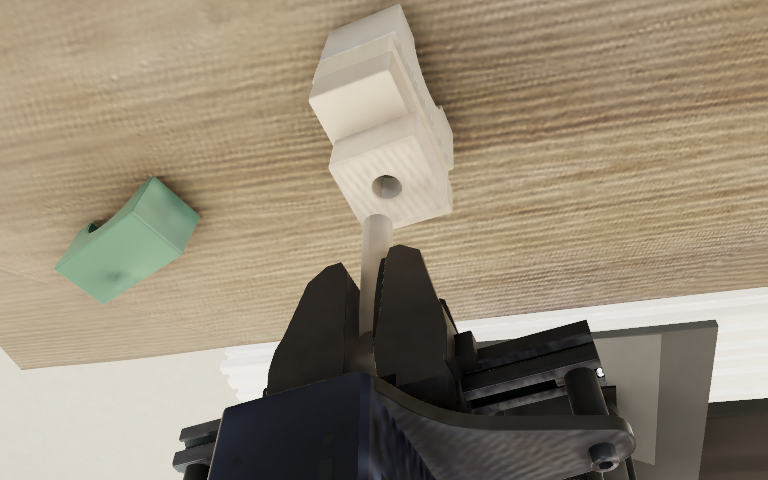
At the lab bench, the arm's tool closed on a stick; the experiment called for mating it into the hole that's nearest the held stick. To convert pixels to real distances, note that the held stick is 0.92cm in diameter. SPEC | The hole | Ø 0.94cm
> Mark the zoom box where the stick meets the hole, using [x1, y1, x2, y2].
[300, 120, 480, 300]
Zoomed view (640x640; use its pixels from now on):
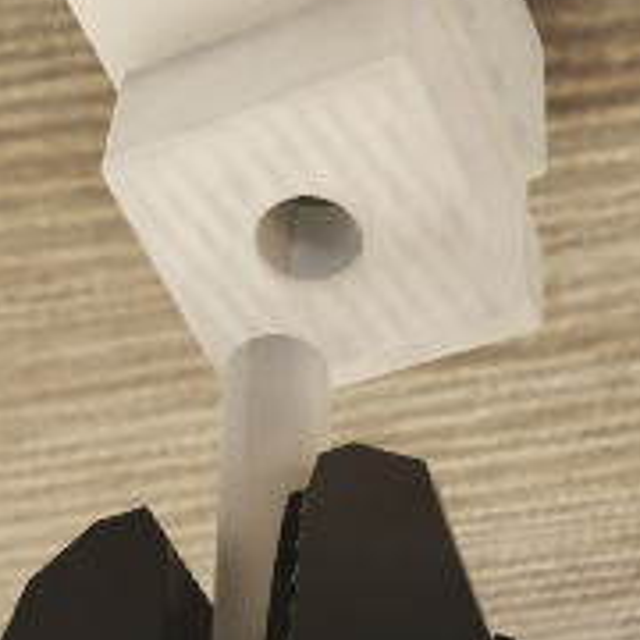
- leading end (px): (276, 373)
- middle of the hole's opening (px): (308, 243)
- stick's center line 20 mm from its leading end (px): (274, 528)
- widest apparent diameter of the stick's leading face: 106 px
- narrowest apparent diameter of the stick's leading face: 83 px
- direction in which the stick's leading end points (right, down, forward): [0.00, -0.64, 0.77]
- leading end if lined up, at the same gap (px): (296, 346)
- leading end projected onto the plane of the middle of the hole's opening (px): (288, 269)
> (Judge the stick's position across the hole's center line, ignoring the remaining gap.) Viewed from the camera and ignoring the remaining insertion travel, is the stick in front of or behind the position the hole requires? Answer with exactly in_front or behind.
behind
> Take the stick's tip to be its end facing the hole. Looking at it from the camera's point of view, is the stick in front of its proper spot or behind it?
behind
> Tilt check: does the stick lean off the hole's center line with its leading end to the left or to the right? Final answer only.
left
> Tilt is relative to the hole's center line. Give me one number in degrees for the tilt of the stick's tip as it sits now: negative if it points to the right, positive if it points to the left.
+4°
